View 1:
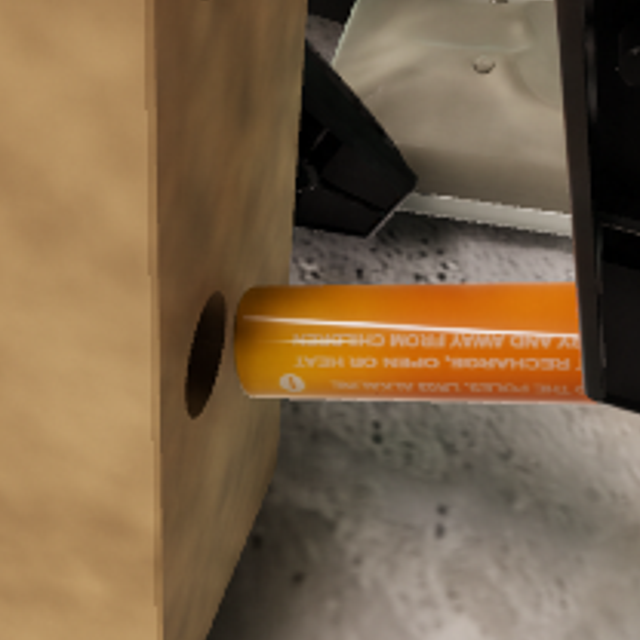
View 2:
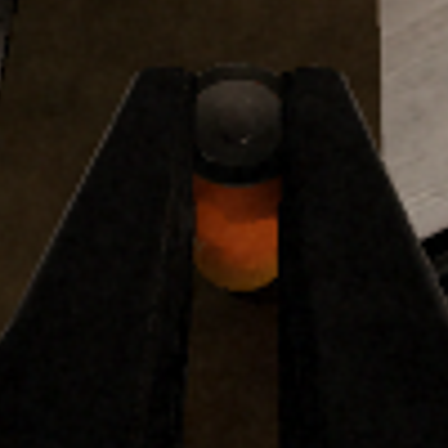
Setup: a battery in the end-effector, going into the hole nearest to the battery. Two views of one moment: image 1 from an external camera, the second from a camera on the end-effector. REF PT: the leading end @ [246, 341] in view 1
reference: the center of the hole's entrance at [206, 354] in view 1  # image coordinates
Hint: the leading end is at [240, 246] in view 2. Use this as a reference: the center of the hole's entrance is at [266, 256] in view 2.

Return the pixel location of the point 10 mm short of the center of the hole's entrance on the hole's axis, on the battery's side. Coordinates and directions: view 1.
[313, 376]

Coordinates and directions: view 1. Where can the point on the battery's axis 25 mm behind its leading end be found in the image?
[524, 343]

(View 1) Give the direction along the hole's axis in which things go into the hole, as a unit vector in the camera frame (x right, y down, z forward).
[-0.96, -0.19, 0.22]

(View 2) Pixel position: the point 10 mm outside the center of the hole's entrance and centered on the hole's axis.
[269, 216]

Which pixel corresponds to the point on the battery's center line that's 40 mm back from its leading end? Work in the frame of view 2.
[238, 134]

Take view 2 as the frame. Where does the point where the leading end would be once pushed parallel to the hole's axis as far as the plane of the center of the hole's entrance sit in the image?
[239, 257]

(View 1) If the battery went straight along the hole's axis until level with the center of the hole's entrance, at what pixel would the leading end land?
[216, 335]

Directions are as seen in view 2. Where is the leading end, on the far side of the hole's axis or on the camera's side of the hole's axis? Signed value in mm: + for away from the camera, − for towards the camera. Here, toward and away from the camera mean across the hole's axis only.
-0.2

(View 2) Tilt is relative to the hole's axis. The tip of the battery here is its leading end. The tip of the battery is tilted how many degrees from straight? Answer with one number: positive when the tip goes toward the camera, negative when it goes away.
-13°

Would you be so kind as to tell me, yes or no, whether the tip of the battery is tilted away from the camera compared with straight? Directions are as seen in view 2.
Yes

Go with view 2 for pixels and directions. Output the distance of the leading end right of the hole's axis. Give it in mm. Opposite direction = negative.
-2.8

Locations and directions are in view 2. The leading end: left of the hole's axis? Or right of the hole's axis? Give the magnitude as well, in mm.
left, 2.8 mm

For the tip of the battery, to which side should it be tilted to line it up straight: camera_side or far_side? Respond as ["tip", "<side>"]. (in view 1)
["tip", "camera_side"]

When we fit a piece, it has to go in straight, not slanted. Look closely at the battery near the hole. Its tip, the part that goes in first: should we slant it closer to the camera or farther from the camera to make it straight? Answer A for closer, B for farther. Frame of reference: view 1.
A

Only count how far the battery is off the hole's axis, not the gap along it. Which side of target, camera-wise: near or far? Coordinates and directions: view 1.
Far.

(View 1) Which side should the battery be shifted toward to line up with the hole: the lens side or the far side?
the lens side
